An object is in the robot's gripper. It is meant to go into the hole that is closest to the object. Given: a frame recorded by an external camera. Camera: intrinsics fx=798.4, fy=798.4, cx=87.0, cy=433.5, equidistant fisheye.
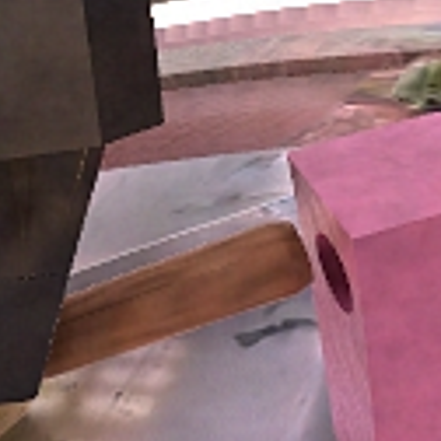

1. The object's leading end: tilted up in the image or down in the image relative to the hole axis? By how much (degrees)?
Up, 2°

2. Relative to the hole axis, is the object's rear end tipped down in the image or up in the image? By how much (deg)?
Down, 2°

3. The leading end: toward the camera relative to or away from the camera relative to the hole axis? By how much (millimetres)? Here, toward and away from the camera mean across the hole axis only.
Hard to tell from this view: probably between 5.0 mm away and 19.0 mm away. I'd look again from closer, or from another side.

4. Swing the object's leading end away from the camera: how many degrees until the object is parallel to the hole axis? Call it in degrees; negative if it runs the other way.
2
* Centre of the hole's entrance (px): (333, 272)
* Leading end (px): (304, 249)
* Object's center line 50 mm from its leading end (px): (90, 325)
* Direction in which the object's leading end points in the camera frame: [0.93, -0.32, -0.18]
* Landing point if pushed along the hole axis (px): (315, 246)
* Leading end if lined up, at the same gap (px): (322, 275)
